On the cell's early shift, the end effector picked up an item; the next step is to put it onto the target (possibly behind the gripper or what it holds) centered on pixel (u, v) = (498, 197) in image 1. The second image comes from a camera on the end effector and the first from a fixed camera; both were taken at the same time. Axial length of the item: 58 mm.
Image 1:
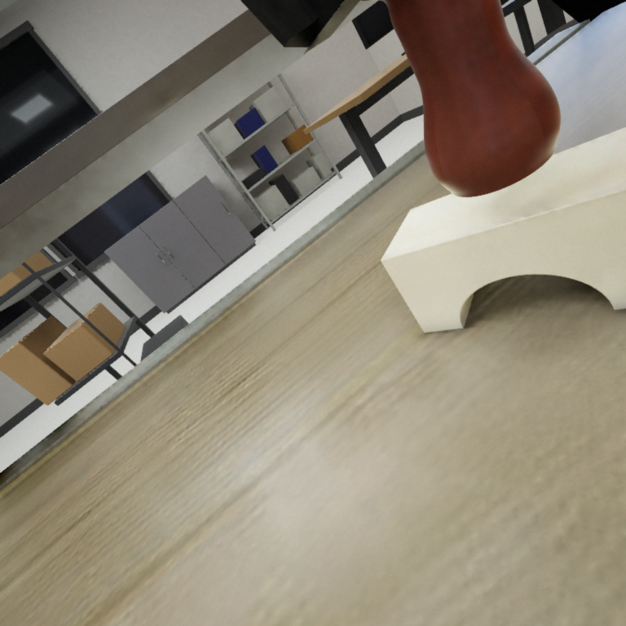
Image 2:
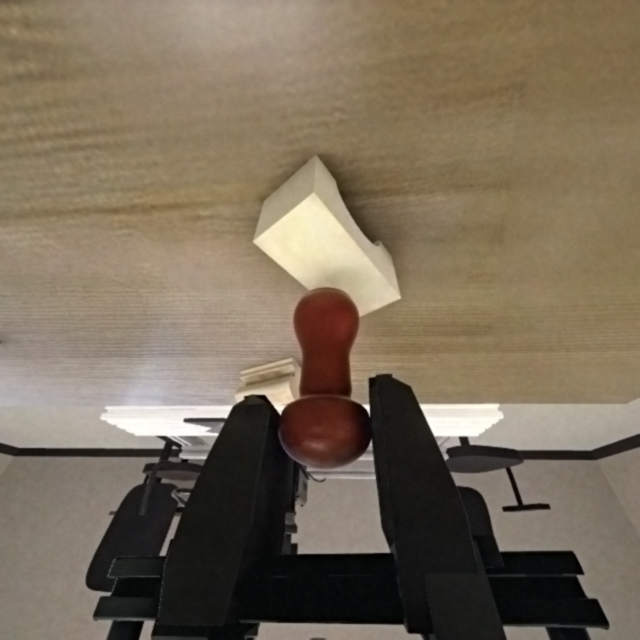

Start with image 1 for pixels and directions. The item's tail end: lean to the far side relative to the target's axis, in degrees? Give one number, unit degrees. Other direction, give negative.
-3
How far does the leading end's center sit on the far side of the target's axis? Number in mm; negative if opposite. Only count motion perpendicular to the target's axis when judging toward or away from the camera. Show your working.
Image 1: leading end at [499, 169], target at [498, 197]
Image 2: leading end at [326, 304], target at [334, 273]
Let g be the gap along the axis, d the offset away from image 1's camera, and s the offset to the right in image 1
s ≈ 2.4 mm
In image 1 it looks 5.6 mm out along the axis: 0.92 g + 0.39 d = 5.6
In image 2 it looks 12.4 mm out along the axis: 0.66 g - 0.58 d + 0.47 s = 12.4
Solving: g = 9.7 mm, d = -8.4 mm
So: -8.4
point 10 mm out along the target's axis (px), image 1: [484, 161]
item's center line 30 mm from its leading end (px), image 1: [449, 25]
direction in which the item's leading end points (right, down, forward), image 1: [0.54, 0.71, 0.45]
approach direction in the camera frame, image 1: [0.55, 0.73, 0.40]
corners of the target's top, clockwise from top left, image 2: [251, 241], [313, 191], [401, 299], [347, 323]
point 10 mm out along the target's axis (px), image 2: [334, 291]
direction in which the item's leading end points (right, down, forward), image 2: [0.02, -0.82, 0.58]
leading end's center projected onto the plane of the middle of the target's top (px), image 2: [326, 287]
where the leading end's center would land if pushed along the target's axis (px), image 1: [514, 205]
